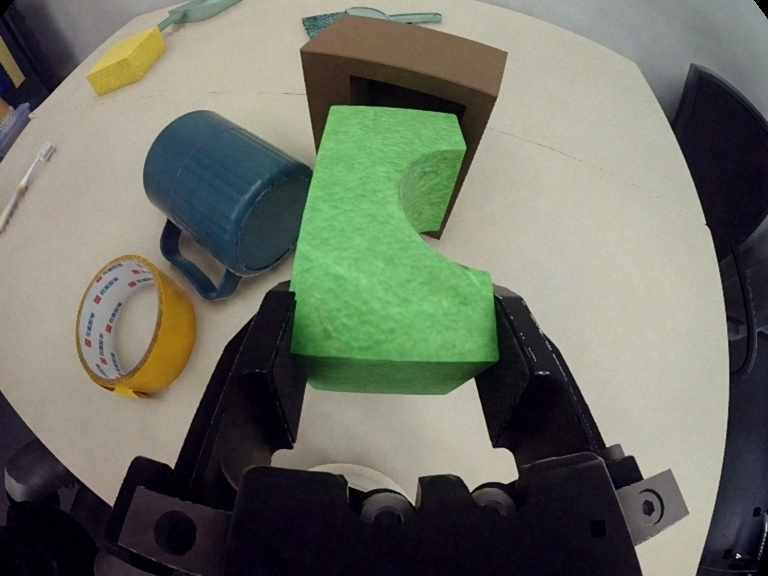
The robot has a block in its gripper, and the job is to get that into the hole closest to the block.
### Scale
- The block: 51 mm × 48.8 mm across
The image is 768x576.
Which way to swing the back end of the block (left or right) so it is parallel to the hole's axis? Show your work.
Leading end at (389, 153)
50 mm back along its center line: (388, 242)
If it were straight, that would be at (343, 244)
The difference has a component of 37.7 px right
At about 2.76 px/mm, that's 37.7 / 2.76 = 13.7 mm
Its back end leans asin(13.7 / 50) = 16° that way, so its leading end points left
=> Left

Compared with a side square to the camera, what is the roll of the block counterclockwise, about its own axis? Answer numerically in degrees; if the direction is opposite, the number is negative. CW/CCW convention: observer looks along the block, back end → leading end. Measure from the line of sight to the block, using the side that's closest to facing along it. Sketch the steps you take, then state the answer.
Across its leading end, its midline runs from (333, 150) to (444, 158)
Square to the camera, that would run from (333, 153) to (445, 155)
So it's rolled about 4° clockwise
=> -4

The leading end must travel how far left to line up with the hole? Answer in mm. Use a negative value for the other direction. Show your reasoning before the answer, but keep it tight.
Leading end at (389, 153), hole at (401, 129)
Gap along the axis ≈ 17.2 mm
Pushed straight in, it lands at (401, 130)
Its miss has a component of 1.1 px right
Scale that way ≈ 2.09 px/mm
Offset = 1.1 / 2.09 = 0.5 mm
=> 0.5

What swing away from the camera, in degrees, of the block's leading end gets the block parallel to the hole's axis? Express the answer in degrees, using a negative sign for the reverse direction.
-13
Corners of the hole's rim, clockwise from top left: (349, 75), (466, 105), (443, 178), (352, 150)
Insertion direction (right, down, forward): [0.35, -0.87, 0.33]
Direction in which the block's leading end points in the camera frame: [0.02, -0.88, 0.47]
